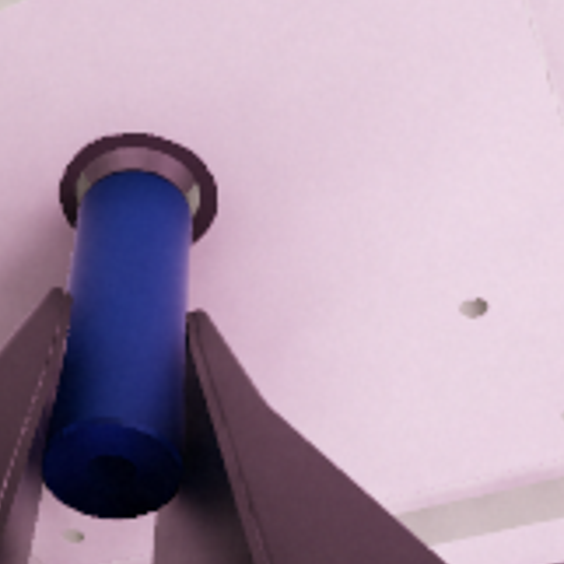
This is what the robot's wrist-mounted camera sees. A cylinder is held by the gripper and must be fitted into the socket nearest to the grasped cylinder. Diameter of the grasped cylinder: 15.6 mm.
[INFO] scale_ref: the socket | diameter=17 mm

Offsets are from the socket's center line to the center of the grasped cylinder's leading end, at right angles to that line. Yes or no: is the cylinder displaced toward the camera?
No
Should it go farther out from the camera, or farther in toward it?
Farther in toward the camera, 1.8 mm.
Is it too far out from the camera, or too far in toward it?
Too far out from the camera, 1.8 mm.
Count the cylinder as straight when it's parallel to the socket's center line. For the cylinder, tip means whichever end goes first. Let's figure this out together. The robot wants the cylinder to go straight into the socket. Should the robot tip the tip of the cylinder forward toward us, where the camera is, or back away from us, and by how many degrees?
Forward toward us, 6 degrees.
